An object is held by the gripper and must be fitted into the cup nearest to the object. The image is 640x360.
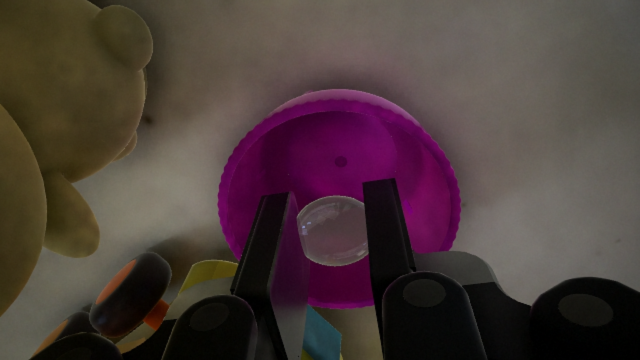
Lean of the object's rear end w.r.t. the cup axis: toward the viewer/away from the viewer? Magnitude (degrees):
6° away

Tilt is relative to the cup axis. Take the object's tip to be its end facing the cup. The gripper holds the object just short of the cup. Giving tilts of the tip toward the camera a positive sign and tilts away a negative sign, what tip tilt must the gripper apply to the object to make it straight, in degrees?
-6°

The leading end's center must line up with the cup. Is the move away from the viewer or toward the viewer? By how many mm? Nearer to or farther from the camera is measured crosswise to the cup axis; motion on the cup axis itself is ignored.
1 mm away

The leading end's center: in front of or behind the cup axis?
In front

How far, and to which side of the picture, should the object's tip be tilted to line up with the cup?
2° to the right

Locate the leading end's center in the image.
(335, 224)

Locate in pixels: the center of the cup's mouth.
(337, 218)

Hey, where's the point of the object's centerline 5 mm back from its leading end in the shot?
(335, 238)

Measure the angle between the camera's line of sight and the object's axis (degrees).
39

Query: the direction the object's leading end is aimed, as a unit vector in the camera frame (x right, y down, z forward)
[0.03, -0.55, 0.83]

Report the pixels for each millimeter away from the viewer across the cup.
3.5

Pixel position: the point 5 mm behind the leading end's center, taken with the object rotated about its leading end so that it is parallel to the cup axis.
(335, 236)

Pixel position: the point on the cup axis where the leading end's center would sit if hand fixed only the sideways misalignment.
(336, 227)

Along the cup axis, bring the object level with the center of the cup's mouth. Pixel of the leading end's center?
(336, 215)
